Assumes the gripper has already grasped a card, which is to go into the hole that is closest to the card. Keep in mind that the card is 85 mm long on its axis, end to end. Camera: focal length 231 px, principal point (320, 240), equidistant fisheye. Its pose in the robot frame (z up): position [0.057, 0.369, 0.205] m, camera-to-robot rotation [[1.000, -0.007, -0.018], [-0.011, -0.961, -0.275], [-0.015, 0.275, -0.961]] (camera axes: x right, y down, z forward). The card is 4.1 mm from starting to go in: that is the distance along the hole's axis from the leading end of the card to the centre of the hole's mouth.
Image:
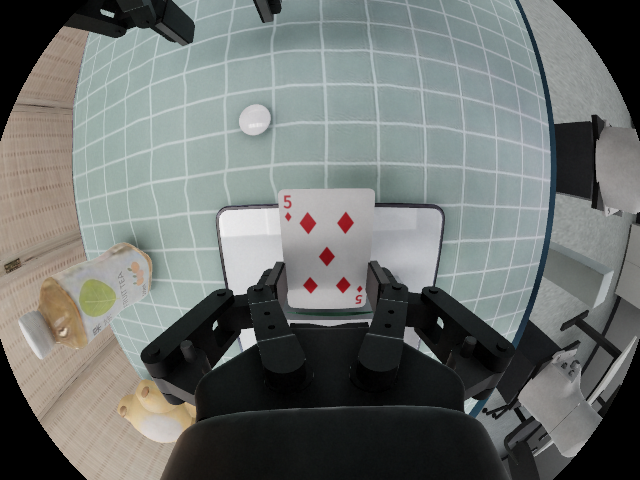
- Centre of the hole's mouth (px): (335, 314)
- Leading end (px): (326, 308)
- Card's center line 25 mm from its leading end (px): (327, 279)
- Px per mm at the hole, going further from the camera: 0.8
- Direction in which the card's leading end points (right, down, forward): [0.01, 0.91, 0.40]
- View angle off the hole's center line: 56 degrees
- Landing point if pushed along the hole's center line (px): (326, 312)
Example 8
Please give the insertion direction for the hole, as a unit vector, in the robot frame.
[0.00, -1.00, 0.00]
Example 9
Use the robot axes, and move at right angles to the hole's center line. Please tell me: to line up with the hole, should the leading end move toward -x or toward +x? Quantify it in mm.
6.5 mm +x
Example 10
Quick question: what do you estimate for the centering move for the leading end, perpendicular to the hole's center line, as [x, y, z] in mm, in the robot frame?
[6.5, 0.0, 2.1]
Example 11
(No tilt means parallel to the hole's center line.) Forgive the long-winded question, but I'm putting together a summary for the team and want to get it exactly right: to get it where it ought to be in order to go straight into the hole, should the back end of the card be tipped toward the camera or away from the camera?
Away
